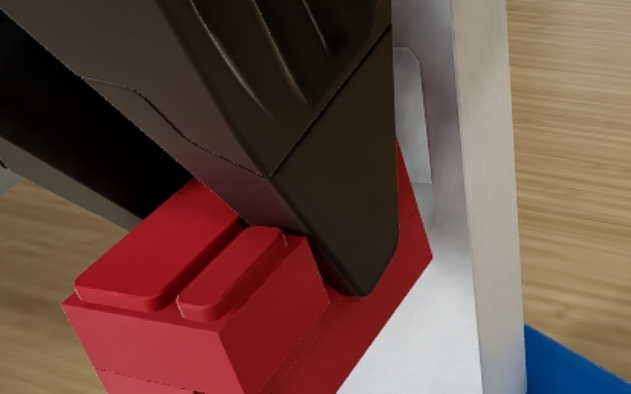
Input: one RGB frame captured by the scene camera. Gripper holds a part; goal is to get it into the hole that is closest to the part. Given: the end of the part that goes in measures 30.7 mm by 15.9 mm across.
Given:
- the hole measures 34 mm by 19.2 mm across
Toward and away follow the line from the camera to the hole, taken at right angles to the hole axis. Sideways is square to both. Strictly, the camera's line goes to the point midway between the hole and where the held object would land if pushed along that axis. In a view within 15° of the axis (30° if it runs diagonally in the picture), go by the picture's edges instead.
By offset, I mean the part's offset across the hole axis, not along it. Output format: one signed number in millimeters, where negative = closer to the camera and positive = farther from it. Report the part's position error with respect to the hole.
-1.8

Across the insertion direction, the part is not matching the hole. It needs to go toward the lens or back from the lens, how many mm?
Back from the lens, 1.8 mm.

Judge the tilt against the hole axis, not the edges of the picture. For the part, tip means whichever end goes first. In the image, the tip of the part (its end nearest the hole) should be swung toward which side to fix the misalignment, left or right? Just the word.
left

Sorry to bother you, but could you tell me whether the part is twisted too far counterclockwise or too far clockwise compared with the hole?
Counterclockwise

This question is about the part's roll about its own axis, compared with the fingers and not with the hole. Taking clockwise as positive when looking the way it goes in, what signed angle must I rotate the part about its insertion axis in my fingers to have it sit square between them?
-2°

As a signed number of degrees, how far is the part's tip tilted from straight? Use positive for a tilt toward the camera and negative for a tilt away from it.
+8°

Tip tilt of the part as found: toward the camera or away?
As found, the tip is tilted 8° toward the camera.

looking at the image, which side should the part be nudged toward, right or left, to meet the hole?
left

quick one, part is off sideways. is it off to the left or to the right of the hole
to the right
